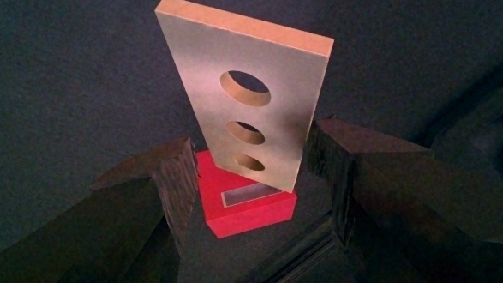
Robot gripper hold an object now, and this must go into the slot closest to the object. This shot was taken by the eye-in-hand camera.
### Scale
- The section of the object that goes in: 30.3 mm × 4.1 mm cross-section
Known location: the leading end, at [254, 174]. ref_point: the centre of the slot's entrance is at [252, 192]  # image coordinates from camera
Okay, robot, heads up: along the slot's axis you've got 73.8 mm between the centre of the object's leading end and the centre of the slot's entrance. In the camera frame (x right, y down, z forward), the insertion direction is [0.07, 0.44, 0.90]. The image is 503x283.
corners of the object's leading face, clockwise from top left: [219, 157], [295, 183], [291, 193], [215, 166]
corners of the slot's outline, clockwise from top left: [223, 192], [278, 178], [282, 191], [226, 206]
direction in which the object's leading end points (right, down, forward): [0.06, 0.42, 0.91]
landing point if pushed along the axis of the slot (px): [259, 221]
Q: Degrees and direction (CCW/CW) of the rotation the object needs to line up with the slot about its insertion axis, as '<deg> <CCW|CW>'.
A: 35.8 CCW
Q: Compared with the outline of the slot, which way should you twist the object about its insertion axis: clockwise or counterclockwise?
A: Twist it counterclockwise.
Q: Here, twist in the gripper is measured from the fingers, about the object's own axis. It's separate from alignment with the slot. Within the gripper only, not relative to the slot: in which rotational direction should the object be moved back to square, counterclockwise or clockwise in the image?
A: Counterclockwise
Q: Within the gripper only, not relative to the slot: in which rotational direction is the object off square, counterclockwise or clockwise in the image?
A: Clockwise
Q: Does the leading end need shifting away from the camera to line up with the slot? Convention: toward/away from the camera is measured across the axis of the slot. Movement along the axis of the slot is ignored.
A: yes
